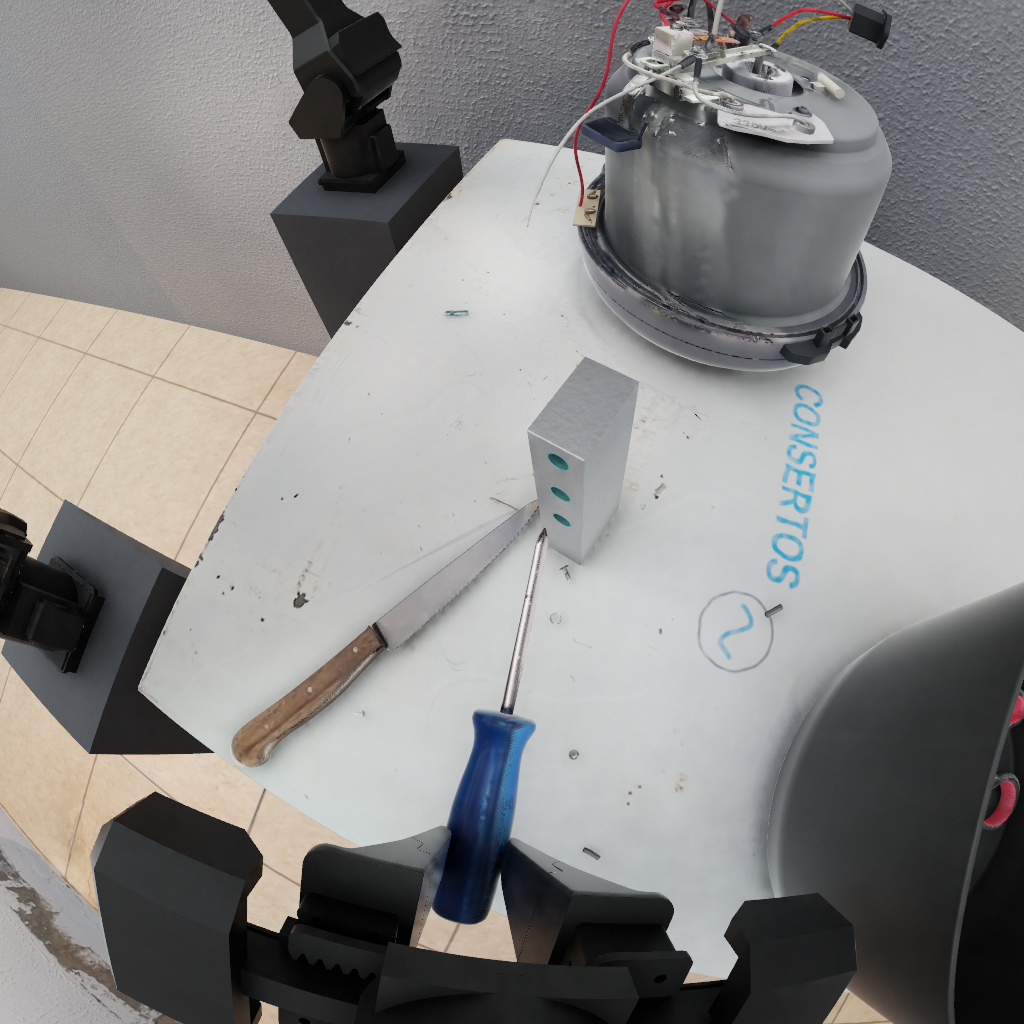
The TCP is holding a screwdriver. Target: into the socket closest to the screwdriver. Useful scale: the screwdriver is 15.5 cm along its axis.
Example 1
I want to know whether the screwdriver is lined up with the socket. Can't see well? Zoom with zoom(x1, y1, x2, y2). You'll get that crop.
zoom(480, 430, 640, 590)
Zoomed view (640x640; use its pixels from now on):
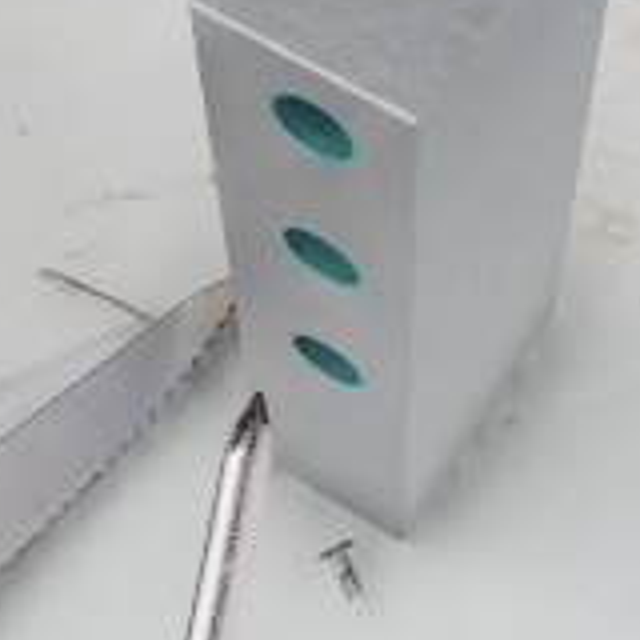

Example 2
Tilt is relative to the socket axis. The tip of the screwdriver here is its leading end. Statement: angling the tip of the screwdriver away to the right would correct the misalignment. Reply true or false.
true

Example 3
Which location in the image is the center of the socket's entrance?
(320, 257)

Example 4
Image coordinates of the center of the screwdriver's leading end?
(260, 393)

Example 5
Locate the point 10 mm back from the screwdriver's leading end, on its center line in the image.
(239, 495)

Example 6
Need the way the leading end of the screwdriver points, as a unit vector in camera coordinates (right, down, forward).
[0.21, -0.94, 0.27]

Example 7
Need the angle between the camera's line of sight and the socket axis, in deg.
69.2

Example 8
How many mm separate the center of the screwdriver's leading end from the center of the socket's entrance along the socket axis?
15 mm

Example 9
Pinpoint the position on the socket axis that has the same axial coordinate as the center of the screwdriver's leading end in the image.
(235, 376)

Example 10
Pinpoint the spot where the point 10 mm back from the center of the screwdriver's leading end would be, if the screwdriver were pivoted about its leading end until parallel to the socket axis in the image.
(200, 477)

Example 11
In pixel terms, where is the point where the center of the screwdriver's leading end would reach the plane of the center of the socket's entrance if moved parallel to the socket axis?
(345, 273)
